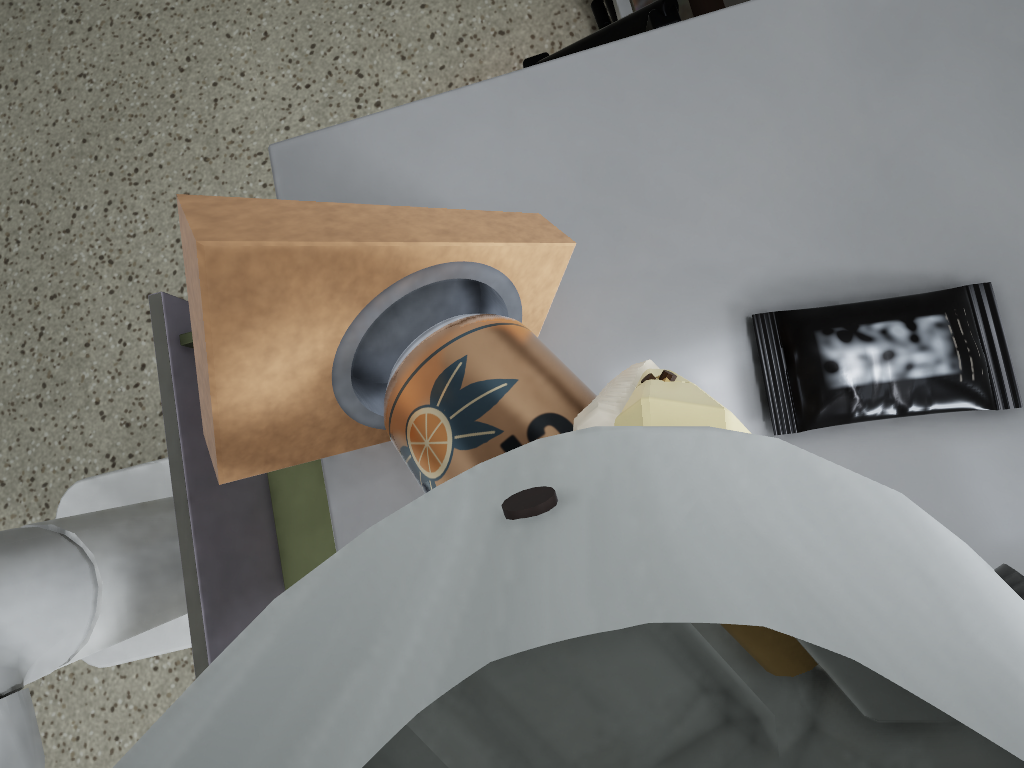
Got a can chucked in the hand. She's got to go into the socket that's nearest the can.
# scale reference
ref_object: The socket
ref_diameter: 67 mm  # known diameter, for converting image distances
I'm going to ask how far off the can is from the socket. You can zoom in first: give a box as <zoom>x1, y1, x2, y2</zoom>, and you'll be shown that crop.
<zoom>280, 210, 610, 540</zoom>
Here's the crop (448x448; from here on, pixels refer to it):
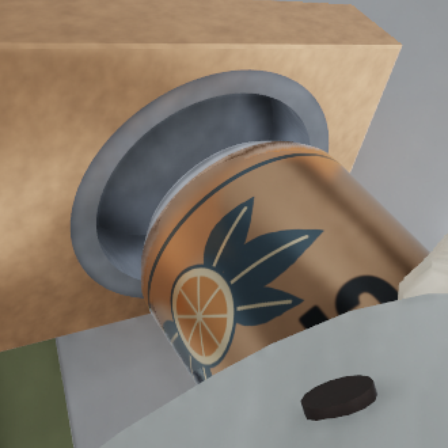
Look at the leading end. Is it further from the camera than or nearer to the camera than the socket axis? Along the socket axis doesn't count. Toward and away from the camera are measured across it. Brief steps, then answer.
Leading end at x=230, y=216, socket at x=212, y=196
Gap along the axis ≈ 6.6 mm
Pushed straight in, it lands at x=219, y=202
Its miss has a component of 9.3 px further from the camera
Scale that way ≈ 2.26 px/mm
Offset = 9.3 / 2.26 = 4.1 mm
Answer: Further
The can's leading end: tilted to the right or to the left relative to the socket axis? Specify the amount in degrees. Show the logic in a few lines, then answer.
Leading end at x=230, y=216
30 mm back along its center line: x=288, y=288
If it were straight, that would be at x=285, y=289
The difference has a component of 2.7 px to the right
At about 3.84 px/mm, that's 2.7 / 3.84 = 0.7 mm
Its tail end leans asin(0.7 / 30) = 1° that way, so its leading end points to the left
Answer: Left, 1 degree
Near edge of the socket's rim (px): x=157, y=124
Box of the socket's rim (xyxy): [96, 93, 310, 282]
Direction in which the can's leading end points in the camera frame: [-0.57, -0.64, 0.52]
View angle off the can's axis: 53 degrees
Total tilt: 2 degrees
